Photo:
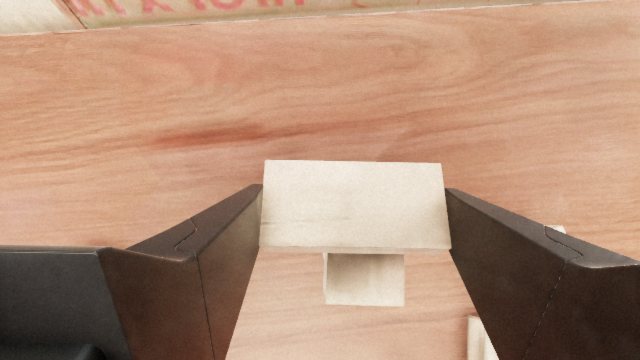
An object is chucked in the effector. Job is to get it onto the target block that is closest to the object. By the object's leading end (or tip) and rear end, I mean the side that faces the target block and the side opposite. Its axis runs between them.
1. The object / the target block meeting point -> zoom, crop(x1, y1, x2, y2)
crop(200, 70, 490, 360)
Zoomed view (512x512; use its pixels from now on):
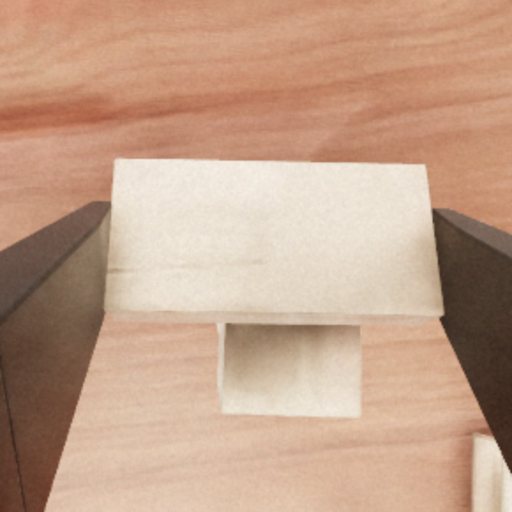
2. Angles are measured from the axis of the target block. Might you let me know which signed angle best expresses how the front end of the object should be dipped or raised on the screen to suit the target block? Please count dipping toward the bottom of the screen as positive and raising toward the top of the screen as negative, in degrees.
-13.2°
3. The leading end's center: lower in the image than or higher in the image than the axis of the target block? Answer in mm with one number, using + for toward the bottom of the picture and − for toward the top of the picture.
-19.7
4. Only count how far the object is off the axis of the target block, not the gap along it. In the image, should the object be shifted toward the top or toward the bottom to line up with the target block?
Toward the bottom
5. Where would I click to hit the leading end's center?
[265, 252]
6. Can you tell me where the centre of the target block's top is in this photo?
[292, 346]
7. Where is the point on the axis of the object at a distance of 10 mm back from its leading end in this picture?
[270, 239]
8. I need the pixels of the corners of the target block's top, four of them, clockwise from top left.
[222, 274], [361, 276], [363, 419], [220, 417]
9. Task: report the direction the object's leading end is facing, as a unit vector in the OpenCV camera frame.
[-0.02, 0.34, 0.94]
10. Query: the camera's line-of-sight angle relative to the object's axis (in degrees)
15.6°
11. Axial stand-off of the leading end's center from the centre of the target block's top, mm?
Hard to tell from nearly end-on: roughly 0 to 8 mm. A look from the side would settle it.
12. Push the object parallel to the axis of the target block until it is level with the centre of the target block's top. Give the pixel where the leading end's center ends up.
[262, 253]
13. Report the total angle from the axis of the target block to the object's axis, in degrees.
13.2°
